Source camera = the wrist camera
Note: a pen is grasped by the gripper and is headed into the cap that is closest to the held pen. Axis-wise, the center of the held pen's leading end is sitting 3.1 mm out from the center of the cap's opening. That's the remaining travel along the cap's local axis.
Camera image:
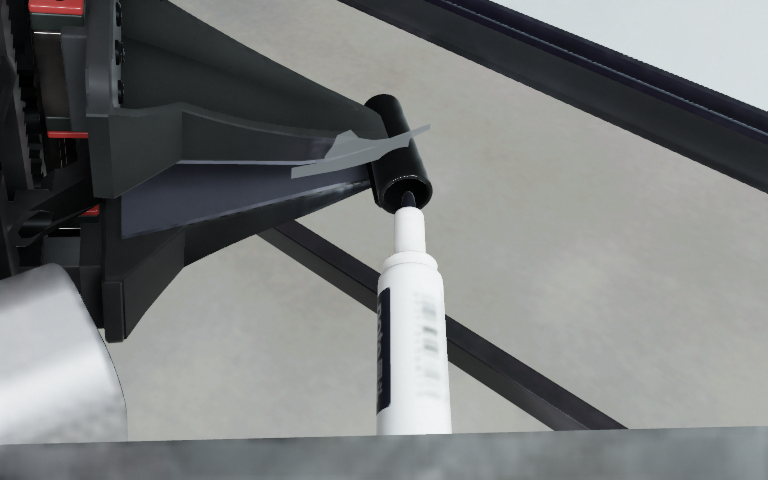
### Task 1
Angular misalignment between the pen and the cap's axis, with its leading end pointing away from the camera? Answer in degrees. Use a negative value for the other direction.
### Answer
-3
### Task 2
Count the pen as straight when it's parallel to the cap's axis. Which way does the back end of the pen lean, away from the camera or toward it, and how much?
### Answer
Away from the camera, 3 degrees.
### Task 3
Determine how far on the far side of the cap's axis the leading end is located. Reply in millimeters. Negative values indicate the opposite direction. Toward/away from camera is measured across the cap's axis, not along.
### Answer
-4
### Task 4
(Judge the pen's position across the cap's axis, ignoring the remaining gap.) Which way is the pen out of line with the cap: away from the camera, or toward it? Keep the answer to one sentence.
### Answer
It is out of line toward the camera.
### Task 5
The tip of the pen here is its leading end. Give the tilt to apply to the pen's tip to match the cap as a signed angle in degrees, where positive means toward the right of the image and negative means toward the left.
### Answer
-11°
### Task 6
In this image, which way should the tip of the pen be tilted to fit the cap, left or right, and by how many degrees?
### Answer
Left, 11 degrees
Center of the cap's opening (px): (406, 196)
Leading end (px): (408, 192)
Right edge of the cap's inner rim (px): (428, 189)
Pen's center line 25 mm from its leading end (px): (410, 274)
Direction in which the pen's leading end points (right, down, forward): [0.00, -0.80, 0.60]
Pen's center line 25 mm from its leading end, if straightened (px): (430, 267)
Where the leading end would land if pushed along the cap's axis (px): (405, 183)
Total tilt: 12°
